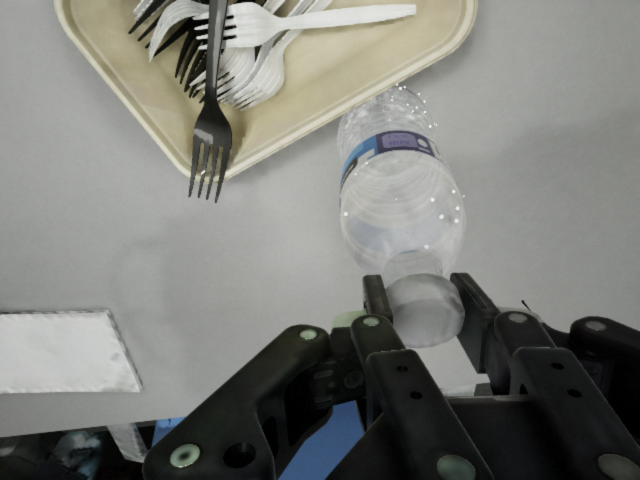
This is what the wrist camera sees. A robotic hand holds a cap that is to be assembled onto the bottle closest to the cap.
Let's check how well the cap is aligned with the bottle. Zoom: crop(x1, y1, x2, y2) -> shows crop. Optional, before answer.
crop(360, 230, 510, 380)
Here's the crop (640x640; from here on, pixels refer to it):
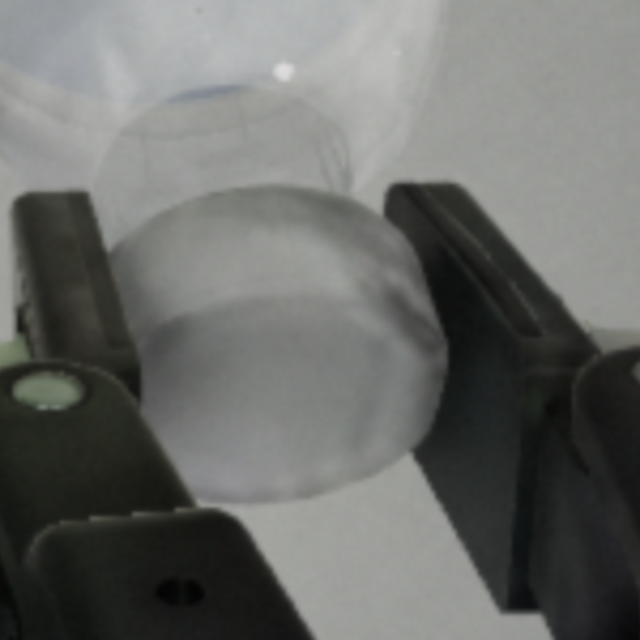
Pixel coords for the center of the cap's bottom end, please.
(248, 297)
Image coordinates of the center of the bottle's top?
(235, 248)
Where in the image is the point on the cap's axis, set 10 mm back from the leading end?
(269, 387)
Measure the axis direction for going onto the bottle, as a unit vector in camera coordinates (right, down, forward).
[0.06, -0.55, 0.83]
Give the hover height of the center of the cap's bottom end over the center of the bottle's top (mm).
9.1 mm
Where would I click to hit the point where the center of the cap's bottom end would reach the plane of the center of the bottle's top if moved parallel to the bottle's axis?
(235, 231)
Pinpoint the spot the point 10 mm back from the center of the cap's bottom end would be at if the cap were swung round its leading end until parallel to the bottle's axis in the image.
(264, 377)
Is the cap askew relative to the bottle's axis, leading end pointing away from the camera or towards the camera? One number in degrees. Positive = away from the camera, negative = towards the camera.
-7.5
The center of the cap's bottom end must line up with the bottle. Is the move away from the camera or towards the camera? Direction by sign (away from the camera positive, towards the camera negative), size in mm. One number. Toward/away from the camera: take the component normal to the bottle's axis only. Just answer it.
2.0
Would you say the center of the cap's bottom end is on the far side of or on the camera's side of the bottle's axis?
Camera's side
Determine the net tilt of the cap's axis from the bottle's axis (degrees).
7.6 degrees
